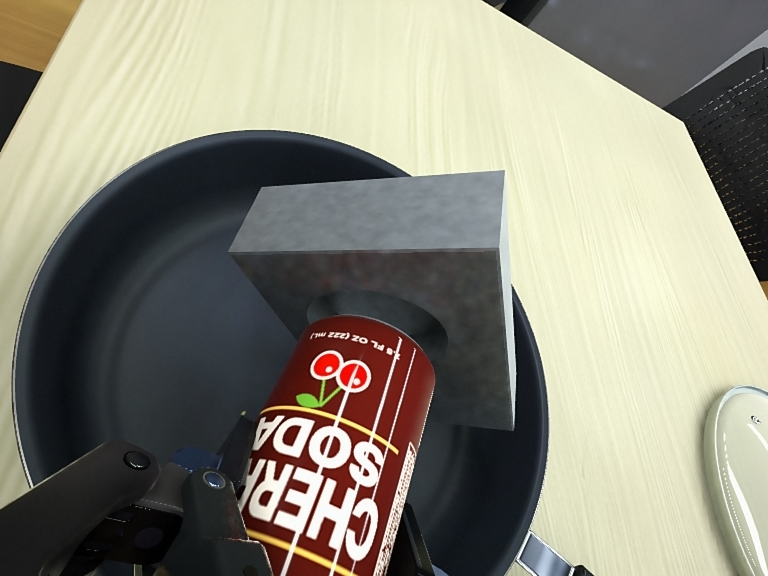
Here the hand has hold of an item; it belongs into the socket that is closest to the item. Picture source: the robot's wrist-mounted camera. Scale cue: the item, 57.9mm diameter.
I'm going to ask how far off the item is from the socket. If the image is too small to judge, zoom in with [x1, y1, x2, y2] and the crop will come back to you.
[80, 106, 550, 576]
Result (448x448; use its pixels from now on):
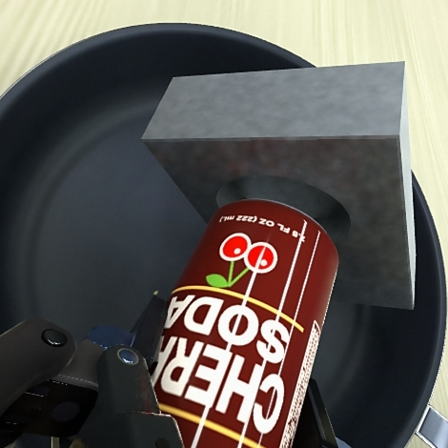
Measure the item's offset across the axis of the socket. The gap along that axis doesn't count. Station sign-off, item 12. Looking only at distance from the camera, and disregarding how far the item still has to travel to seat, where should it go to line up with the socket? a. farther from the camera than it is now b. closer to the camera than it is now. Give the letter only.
b
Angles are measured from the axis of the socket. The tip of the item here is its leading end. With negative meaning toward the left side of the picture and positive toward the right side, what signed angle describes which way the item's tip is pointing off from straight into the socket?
+6°
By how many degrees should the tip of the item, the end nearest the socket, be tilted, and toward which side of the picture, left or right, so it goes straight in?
6° to the left
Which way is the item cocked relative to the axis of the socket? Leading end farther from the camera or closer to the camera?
Farther
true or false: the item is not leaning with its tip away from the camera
false
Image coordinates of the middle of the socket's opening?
(282, 215)
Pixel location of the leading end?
(276, 236)
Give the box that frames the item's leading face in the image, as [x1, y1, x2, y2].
[221, 196, 334, 269]
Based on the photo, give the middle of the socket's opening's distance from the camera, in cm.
19.1 cm
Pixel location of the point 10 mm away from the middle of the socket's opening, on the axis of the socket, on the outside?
(277, 235)
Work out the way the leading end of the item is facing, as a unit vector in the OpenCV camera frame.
[0.29, -0.71, 0.64]
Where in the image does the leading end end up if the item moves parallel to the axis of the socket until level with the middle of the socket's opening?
(281, 218)
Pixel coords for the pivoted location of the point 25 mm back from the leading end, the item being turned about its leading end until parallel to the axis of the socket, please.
(263, 290)
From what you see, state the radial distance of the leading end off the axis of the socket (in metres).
0.0026
